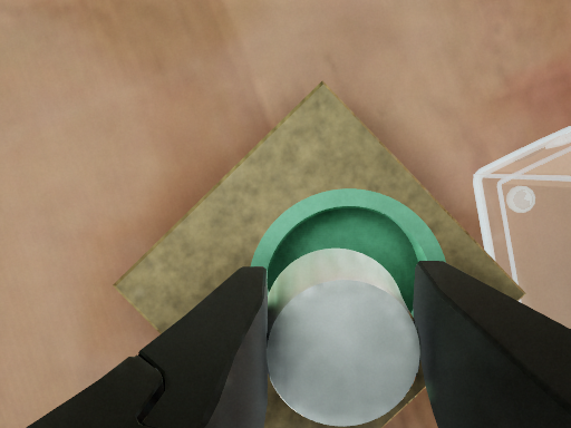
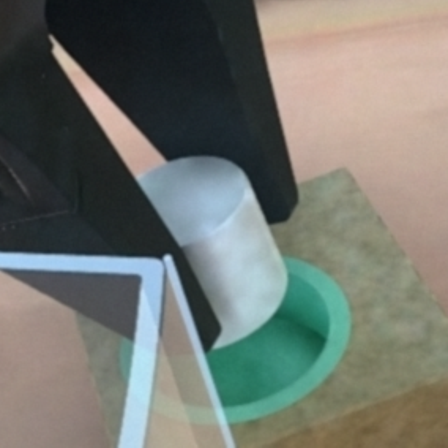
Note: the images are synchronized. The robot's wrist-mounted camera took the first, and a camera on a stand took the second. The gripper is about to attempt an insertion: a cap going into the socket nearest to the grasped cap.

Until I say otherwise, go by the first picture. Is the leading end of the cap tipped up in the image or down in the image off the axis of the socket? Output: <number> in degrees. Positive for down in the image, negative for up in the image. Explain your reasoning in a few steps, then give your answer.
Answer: Leading end at [334, 315]
10 mm back along its center line: [338, 335]
If it were straight, that would be at [338, 329]
The difference has a component of 5.7 px down in the image
At about 6.51 px/mm, that's 5.7 / 6.51 = 0.9 mm
Its rear end leans asin(0.9 / 10) = 5° that way, so its leading end points up in the image
So: -5
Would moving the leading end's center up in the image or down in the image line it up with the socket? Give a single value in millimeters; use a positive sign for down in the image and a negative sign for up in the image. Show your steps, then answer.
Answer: Leading end at [334, 315], socket at [348, 289]
Gap along the axis ≈ 3.9 mm
Pushed straight in, it lands at [332, 310]
Its miss has a component of 21.4 px down in the image
Scale that way ≈ 5.76 px/mm
Offset = 21.4 / 5.76 = 3.7 mm
So: -3.7
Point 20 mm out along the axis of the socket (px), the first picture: [360, 314]
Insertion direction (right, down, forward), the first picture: [0.01, -0.07, 1.00]
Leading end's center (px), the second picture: [213, 296]
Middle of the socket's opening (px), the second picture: [232, 333]
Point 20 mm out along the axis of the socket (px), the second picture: [199, 229]
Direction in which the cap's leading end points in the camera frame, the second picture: [0.36, 0.82, 0.44]
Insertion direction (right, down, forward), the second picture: [0.29, 0.82, 0.49]
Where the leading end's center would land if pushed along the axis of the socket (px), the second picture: [219, 315]
